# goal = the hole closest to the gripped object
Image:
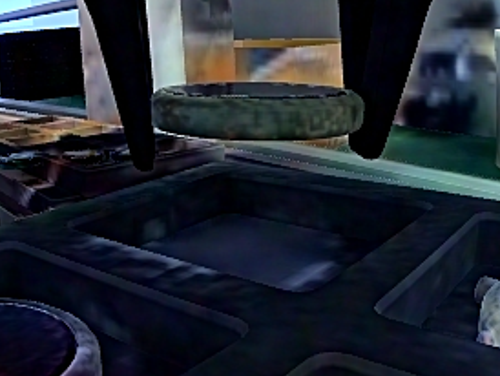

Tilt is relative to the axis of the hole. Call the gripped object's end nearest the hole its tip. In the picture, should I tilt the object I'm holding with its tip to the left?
No

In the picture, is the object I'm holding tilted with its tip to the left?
Yes

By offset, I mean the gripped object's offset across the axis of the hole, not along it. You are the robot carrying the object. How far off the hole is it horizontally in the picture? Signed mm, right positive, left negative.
+1 mm

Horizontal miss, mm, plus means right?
1 mm

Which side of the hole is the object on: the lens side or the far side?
the lens side
